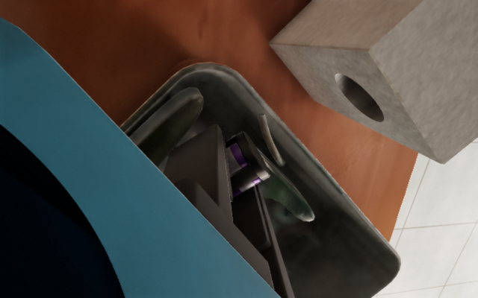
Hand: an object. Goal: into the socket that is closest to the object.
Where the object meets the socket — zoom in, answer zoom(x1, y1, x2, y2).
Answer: zoom(210, 0, 430, 220)
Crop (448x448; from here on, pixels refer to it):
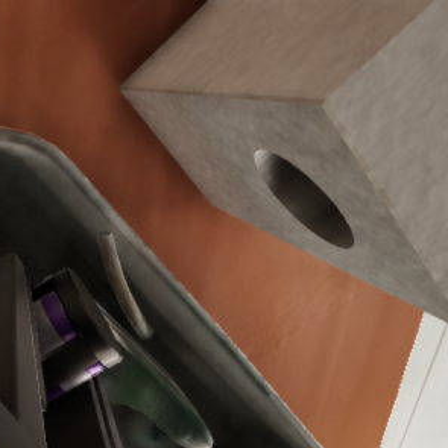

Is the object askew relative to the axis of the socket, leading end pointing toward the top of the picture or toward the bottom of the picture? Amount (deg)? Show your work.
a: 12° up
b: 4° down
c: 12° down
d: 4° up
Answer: Leading end at (96, 312)
10 mm back along its center line: (53, 337)
If it were straight, that would be at (59, 345)
The difference has a component of 9.8 px toward the top of the picture
At about 4.95 px/mm, that's 9.8 / 4.95 = 2.0 mm
Its rear end leans asin(2.0 / 10) = 12° that way, so its leading end points toward the bottom of the picture
So: c

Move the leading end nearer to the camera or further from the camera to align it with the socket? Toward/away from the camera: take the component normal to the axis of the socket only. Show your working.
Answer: Leading end at (96, 312), socket at (301, 199)
Gap along the axis ≈ 42.4 mm
Pushed straight in, it lands at (260, 162)
Its miss has a component of 3.6 px further from the camera
Scale that way ≈ 1.52 px/mm
Offset = 3.6 / 1.52 = 2.4 mm
So: Nearer

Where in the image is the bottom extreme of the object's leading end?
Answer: (124, 359)

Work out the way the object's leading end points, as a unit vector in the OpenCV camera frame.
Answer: [0.85, -0.51, -0.15]

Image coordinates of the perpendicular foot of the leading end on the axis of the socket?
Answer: (130, 352)

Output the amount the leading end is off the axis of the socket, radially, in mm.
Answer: 10.6 mm
